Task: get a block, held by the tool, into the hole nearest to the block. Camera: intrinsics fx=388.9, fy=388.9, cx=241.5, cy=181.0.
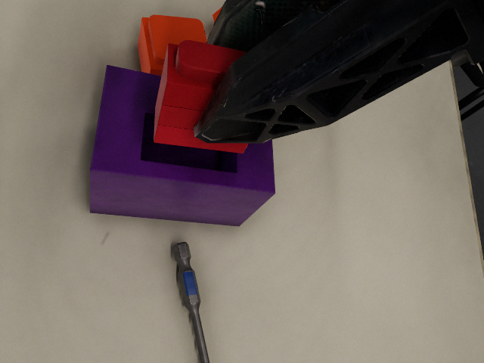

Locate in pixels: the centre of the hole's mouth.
(191, 143)
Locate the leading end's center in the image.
(199, 130)
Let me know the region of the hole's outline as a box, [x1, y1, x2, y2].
[140, 112, 237, 173]
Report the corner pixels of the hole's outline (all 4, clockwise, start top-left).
(144, 112), (236, 128), (237, 173), (140, 160)
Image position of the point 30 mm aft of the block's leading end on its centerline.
(222, 68)
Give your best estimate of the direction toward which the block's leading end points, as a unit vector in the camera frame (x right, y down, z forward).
[-0.31, 0.49, 0.81]
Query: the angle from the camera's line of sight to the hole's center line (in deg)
32 degrees
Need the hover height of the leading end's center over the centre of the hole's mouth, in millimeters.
9.3 mm
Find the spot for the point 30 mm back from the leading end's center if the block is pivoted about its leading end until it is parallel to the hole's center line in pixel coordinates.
(224, 76)
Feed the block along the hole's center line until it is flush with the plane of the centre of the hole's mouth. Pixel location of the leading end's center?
(193, 143)
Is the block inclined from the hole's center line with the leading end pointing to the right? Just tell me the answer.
yes
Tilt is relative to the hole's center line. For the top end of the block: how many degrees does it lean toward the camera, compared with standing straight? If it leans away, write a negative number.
-5°
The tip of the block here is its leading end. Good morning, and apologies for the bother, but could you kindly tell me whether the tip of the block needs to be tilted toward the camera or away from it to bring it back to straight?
Away
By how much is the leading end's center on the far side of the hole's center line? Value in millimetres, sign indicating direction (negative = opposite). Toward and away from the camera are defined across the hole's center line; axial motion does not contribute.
0.3
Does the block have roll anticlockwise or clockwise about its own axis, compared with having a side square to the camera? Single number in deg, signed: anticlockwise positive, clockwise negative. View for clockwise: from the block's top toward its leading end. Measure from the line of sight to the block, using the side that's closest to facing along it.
17
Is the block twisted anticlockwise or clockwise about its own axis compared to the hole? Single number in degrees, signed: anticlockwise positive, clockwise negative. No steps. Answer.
1
